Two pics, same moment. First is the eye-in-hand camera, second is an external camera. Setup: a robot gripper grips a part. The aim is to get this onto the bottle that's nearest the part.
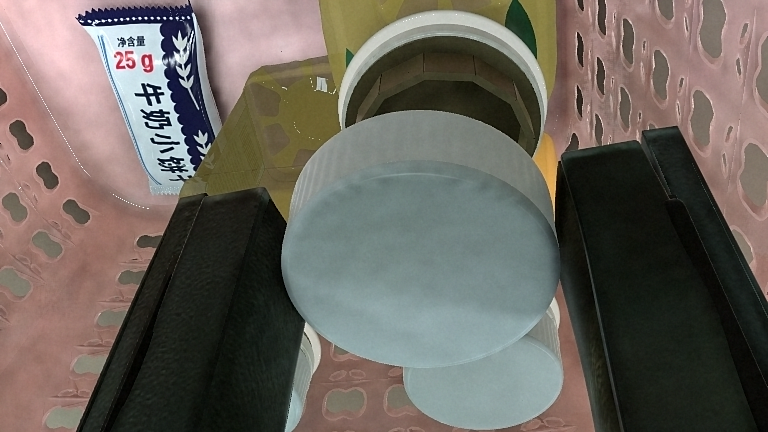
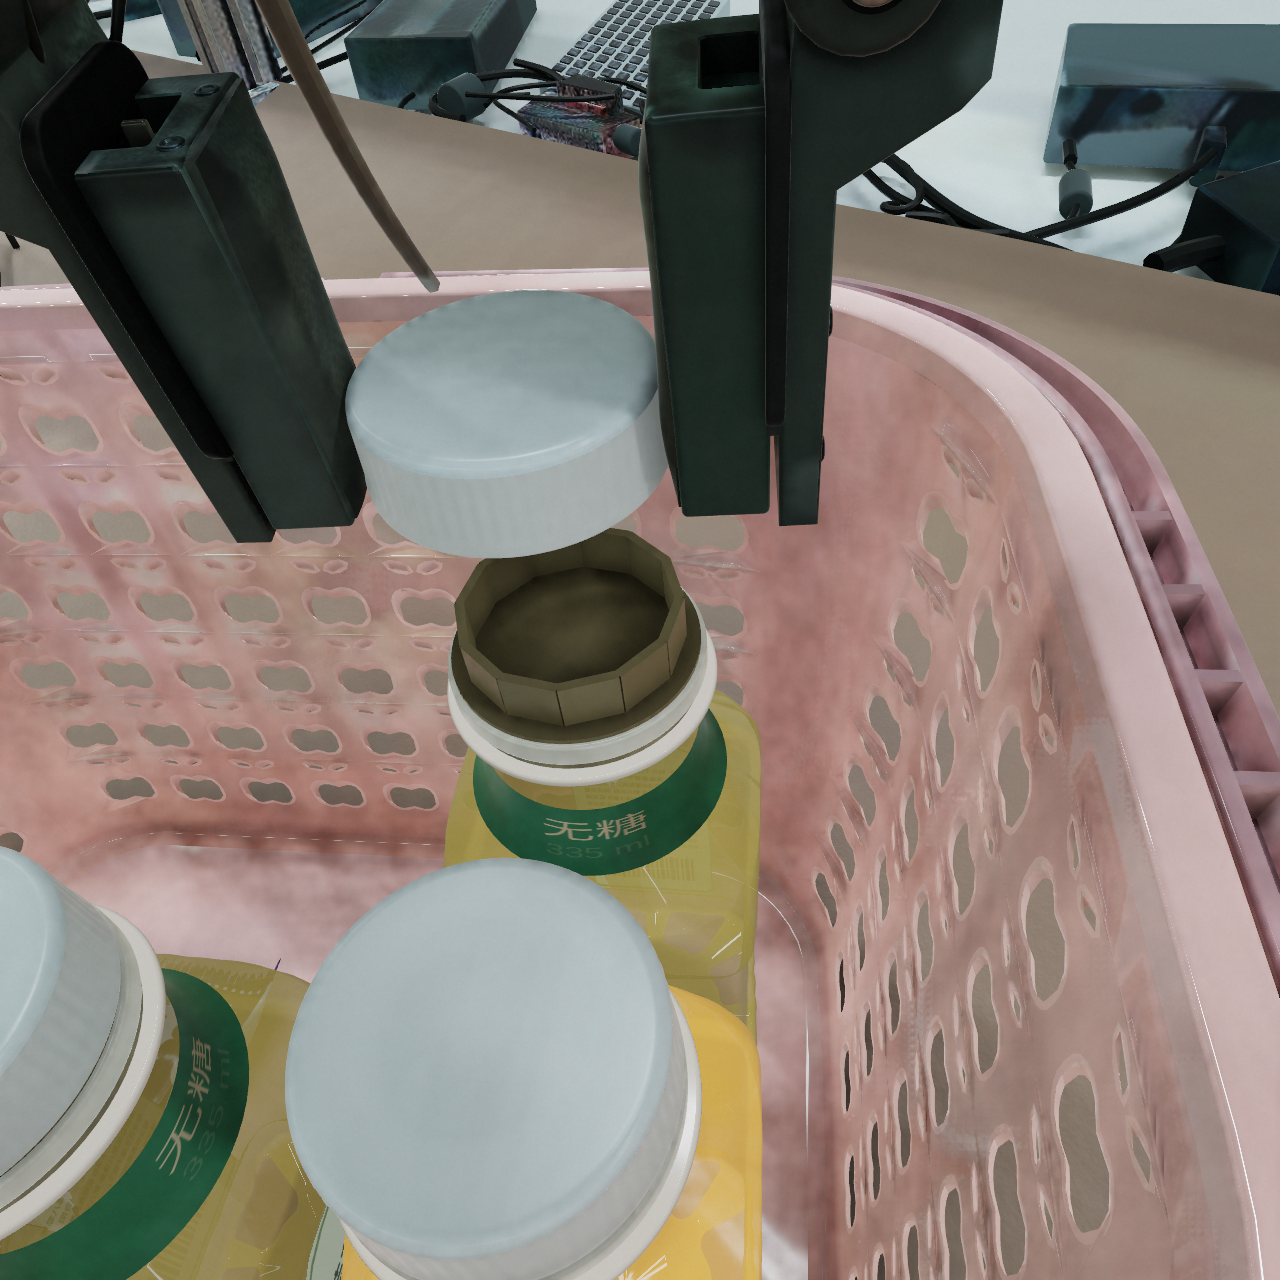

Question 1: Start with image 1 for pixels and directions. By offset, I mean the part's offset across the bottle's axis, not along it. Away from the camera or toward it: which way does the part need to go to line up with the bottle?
away
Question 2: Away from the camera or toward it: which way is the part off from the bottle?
toward
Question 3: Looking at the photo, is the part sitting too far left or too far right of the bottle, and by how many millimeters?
Too far left, 3.8 mm
